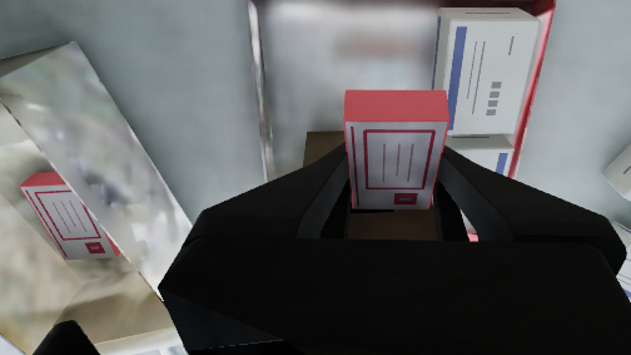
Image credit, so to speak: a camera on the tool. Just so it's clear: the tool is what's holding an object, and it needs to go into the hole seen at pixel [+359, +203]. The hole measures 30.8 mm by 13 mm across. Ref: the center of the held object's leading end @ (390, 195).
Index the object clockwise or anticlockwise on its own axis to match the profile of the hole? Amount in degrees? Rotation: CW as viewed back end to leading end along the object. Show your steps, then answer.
Across its leading end, its midline runs from (352, 195) to (428, 195)
Matched to the hole, that would run from (352, 198) to (427, 193)
So it's rolled about 5° clockwise
So: Anticlockwise, 5°

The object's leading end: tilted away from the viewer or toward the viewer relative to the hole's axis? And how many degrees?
Away, 24°

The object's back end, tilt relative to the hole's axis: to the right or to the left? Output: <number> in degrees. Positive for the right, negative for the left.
-1

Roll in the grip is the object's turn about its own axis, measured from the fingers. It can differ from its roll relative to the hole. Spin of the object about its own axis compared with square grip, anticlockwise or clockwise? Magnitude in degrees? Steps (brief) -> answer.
Across its leading end, its midline runs from (352, 195) to (428, 195)
Square in the fingers, that would run from (352, 195) to (428, 196)
So it's rolled about 1° anticlockwise
So: Anticlockwise, 1°

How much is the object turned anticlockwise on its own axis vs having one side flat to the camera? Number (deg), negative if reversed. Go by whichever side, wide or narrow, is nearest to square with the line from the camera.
4
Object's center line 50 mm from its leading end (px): (395, 111)
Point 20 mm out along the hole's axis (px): (359, 161)
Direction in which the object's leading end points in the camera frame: [0.00, 0.55, 0.84]
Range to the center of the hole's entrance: 16.2 cm
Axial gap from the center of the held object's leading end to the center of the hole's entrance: 4.4 mm
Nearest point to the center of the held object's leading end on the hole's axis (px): (359, 194)
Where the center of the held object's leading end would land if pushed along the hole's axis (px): (390, 204)
